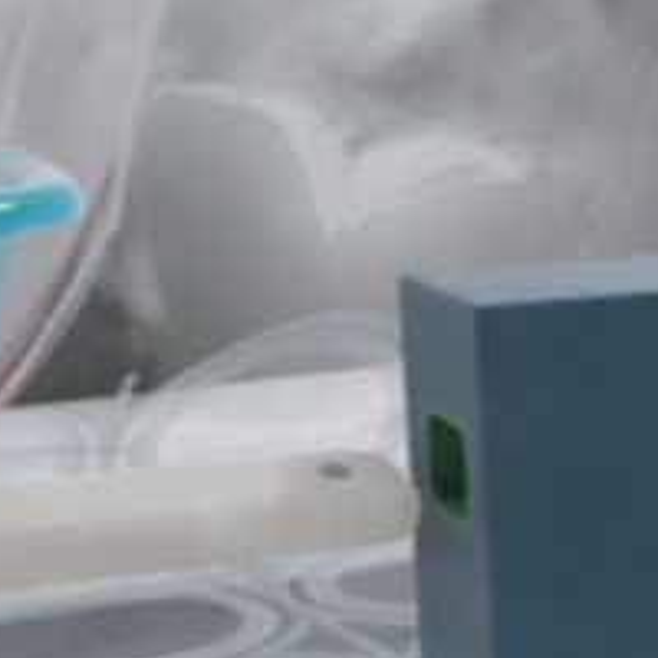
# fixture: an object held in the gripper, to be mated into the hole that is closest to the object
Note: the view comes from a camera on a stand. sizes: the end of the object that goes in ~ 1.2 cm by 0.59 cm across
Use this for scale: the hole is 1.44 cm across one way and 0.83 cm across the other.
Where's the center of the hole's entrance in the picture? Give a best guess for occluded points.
[447, 465]
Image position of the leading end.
[406, 492]
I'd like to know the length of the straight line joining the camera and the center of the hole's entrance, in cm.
23.6 cm
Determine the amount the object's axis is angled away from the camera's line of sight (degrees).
69.7°
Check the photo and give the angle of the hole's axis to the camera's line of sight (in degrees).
77.1°
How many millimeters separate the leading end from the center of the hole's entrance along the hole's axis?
3.5 mm
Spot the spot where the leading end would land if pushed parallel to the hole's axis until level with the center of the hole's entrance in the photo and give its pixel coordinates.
[443, 489]
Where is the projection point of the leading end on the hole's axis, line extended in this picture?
[409, 469]
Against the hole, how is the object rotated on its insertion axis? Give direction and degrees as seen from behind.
Clockwise 15.1°
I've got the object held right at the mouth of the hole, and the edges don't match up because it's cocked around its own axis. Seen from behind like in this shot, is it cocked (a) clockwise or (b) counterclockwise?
a
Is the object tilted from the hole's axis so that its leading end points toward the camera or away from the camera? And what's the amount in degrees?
Away, 8.4°
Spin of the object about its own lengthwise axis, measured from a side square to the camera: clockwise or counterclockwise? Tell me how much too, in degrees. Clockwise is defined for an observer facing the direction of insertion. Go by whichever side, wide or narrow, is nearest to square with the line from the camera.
Clockwise, 26.1°
